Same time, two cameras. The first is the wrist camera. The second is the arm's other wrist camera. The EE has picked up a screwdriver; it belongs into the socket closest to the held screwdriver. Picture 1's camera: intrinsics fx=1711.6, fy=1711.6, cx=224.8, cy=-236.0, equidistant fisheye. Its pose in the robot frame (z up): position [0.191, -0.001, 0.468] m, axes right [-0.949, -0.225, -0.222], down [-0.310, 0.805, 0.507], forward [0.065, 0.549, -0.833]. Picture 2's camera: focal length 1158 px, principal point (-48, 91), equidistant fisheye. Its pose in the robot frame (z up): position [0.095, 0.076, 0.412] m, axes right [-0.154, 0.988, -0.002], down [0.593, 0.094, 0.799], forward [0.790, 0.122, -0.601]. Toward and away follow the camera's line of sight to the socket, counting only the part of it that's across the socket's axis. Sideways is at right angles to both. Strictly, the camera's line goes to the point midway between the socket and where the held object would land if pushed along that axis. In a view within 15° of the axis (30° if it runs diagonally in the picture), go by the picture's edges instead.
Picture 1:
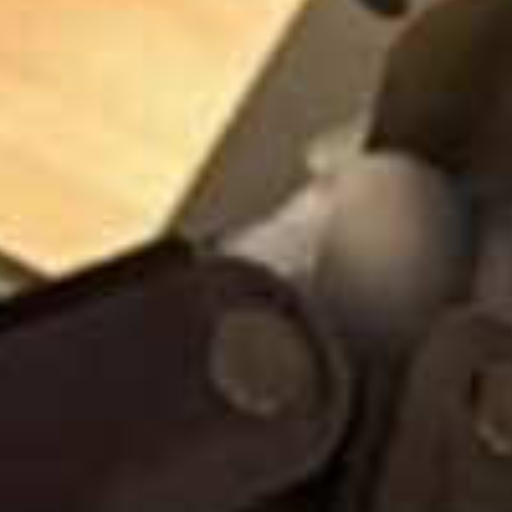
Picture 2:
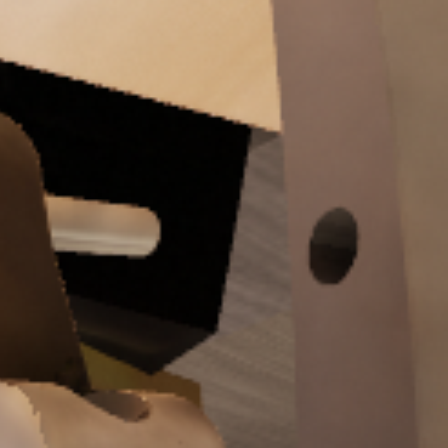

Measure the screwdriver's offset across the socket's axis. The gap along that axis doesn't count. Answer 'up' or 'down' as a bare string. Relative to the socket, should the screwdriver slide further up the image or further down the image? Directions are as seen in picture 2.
up
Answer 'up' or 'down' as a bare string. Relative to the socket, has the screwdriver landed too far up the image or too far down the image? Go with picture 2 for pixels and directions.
down
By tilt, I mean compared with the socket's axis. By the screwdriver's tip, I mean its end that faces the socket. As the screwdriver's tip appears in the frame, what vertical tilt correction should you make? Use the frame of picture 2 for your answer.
Tip tilted down
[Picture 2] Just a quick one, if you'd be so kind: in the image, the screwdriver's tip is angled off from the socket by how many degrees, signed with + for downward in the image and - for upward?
-4°
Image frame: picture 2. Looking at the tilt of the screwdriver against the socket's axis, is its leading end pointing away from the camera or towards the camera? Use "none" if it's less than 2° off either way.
away
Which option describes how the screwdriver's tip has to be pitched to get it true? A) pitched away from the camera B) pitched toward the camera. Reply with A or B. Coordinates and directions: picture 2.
B
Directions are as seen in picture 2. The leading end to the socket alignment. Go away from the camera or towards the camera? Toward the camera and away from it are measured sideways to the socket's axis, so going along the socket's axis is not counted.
away
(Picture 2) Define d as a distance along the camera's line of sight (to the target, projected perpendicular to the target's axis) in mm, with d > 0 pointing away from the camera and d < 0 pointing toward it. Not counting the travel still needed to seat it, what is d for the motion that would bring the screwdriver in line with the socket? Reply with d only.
1.7
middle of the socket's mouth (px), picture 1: (223, 271)
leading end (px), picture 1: (324, 161)
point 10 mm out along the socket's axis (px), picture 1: (267, 216)
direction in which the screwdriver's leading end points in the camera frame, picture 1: [-0.54, 0.46, 0.70]
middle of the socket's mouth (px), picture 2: (332, 246)
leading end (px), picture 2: (145, 232)
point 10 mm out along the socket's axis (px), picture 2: (251, 230)
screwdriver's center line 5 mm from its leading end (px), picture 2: (105, 228)
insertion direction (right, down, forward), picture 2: [0.93, 0.22, 0.28]
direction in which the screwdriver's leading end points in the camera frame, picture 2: [0.81, 0.15, 0.57]
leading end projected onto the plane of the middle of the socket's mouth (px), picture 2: (338, 268)
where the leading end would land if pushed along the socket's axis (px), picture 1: (219, 292)
